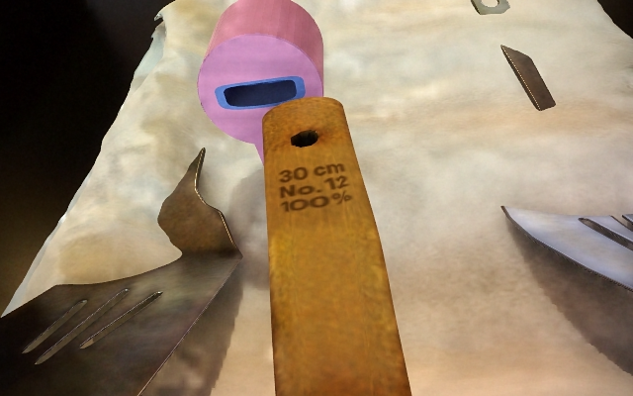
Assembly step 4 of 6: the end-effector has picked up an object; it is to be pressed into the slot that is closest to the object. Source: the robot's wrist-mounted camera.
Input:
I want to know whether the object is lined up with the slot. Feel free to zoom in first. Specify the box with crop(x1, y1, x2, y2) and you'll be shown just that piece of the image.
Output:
crop(120, 0, 480, 360)
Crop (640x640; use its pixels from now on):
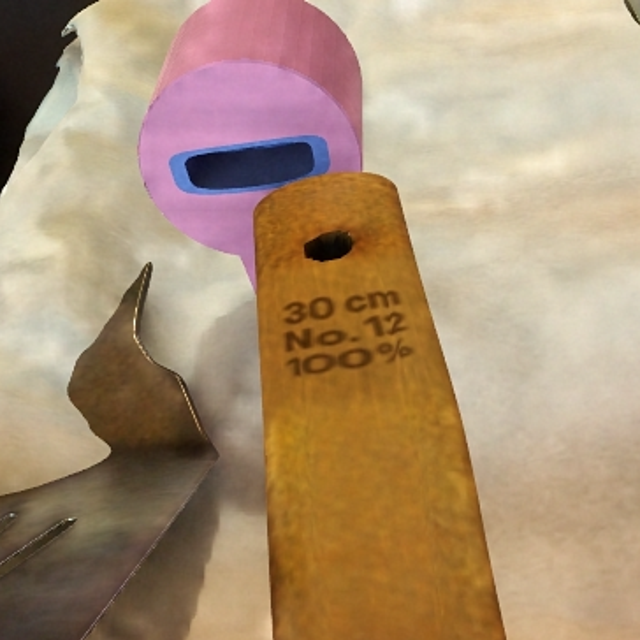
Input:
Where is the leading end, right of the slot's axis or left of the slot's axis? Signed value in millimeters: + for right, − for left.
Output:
12.5
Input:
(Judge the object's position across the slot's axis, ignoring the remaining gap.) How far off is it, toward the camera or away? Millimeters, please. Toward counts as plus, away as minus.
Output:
+8.9 mm
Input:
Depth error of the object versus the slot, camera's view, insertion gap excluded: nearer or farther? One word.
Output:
nearer
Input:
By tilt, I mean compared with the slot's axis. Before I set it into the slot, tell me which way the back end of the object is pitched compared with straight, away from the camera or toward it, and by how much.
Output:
Toward the camera by 3°
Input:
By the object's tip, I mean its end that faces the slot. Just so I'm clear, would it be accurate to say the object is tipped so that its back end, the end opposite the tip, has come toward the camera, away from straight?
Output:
Yes
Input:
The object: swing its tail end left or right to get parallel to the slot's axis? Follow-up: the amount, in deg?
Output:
6° left
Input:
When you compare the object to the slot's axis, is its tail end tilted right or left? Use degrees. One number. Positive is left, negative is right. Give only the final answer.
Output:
-6
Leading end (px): (323, 192)
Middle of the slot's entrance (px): (250, 167)
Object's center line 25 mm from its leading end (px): (338, 284)
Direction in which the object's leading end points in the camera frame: [-0.10, -0.63, 0.77]
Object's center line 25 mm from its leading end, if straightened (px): (318, 290)
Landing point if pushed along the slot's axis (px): (326, 131)
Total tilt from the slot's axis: 7°
